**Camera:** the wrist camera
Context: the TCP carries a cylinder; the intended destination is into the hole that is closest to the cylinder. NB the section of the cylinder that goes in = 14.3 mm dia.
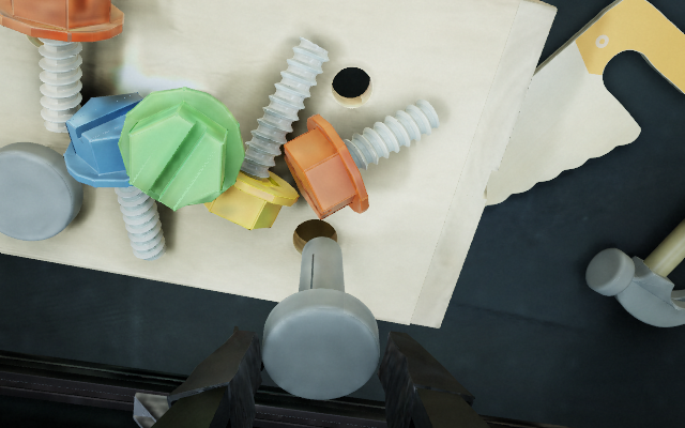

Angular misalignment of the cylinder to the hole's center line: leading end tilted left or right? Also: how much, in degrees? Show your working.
Leading end at [322, 253]
50 mm back along its center line: [321, 346]
If it were straight, that would be at [322, 342]
The difference has a component of 1.1 px left
At about 3.59 px/mm, that's 1.1 / 3.59 = 0.3 mm
Its back end leans asin(0.3 / 50) = 0° that way
Answer: 0°
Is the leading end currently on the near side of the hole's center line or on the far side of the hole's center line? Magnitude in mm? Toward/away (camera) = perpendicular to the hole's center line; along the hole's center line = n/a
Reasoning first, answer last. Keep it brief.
Leading end at [322, 253], hole at [315, 239]
Gap along the axis ≈ 7.7 mm
Pushed straight in, it lands at [322, 243]
Its miss has a component of 3.8 px to the far side
Scale that way ≈ 2.43 px/mm
Offset = 3.8 / 2.43 = 1.6 mm
Answer: 1.6 mm to the far side
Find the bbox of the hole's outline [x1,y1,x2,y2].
[292, 219, 337, 258]
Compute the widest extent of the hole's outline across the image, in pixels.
45
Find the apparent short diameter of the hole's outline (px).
39
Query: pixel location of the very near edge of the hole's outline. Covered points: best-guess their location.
[315, 219]
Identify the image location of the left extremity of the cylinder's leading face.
[302, 253]
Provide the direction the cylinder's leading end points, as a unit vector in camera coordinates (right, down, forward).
[-0.02, -0.46, 0.89]
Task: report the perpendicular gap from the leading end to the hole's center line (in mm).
3.0
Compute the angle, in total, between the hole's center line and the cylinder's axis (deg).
1
